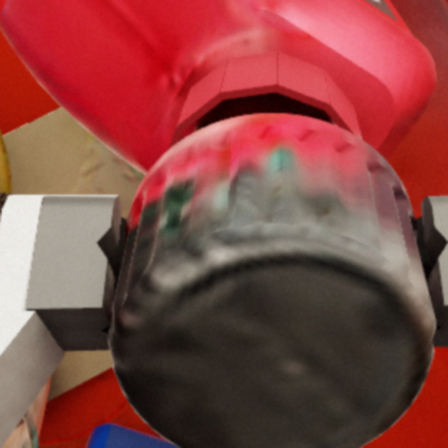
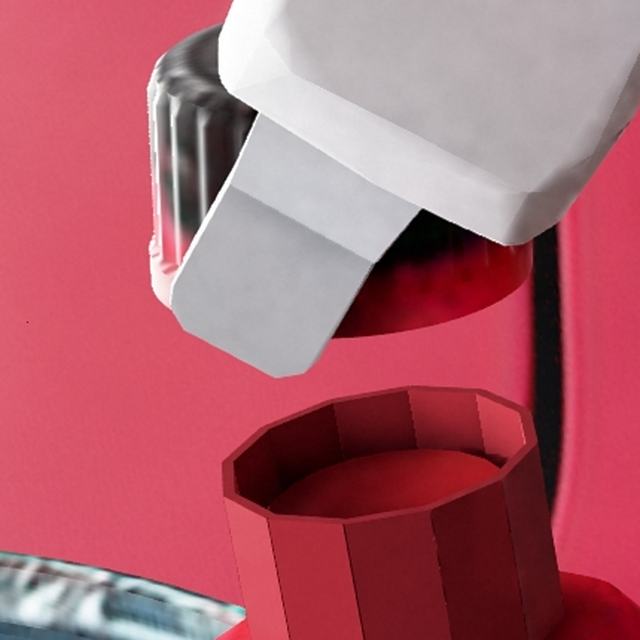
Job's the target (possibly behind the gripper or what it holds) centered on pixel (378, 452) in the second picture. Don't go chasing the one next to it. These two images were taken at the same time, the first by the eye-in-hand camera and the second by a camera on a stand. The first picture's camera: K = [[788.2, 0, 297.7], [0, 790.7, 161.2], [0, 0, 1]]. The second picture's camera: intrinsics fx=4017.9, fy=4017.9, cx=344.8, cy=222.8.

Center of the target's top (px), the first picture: x=265, y=186
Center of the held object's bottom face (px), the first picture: x=272, y=243
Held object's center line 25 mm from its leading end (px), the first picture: x=273, y=355
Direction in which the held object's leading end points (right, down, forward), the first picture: [-0.04, -0.48, 0.88]
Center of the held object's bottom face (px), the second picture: x=342, y=268
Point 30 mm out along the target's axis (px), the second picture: x=336, y=217
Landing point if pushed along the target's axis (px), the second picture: x=374, y=447
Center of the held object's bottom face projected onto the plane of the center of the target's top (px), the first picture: x=273, y=182
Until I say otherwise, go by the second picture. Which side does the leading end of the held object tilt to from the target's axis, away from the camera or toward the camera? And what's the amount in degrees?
Toward, 0.1 degrees
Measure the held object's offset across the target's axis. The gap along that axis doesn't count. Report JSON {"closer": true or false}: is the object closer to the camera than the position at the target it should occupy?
{"closer": false}
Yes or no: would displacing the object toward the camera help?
Yes
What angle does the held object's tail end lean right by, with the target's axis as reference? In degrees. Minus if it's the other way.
6.2
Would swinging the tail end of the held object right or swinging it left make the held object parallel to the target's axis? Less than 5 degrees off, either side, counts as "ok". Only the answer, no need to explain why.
Left
